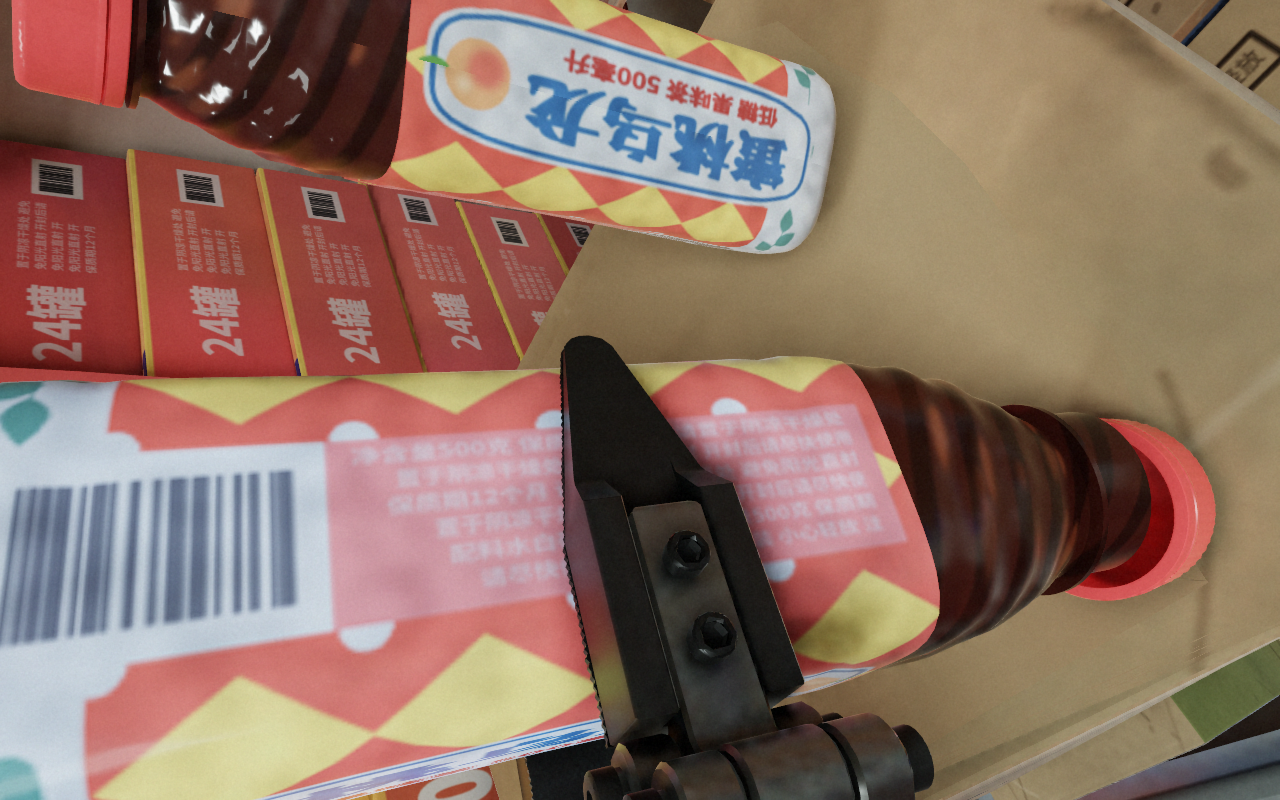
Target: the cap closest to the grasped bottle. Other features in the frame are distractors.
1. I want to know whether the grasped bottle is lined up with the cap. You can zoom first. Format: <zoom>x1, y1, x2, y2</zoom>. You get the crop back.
<zoom>590, 110, 1280, 800</zoom>
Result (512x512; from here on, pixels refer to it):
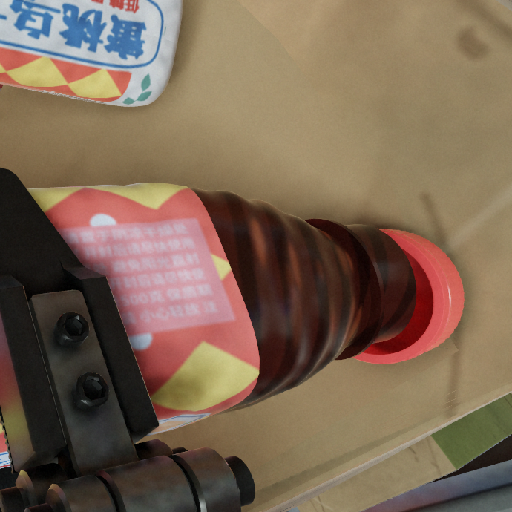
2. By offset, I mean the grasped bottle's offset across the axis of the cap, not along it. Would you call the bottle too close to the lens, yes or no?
Yes
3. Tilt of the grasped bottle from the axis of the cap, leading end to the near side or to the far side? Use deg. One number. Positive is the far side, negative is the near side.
-18.1
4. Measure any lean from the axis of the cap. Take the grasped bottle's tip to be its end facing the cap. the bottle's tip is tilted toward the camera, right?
yes
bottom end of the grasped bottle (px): (361, 282)
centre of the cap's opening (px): (368, 295)
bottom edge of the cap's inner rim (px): (383, 355)
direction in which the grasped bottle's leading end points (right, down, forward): [0.94, -0.07, 0.33]
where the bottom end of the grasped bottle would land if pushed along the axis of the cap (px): (373, 281)
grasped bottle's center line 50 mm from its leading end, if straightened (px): (261, 296)
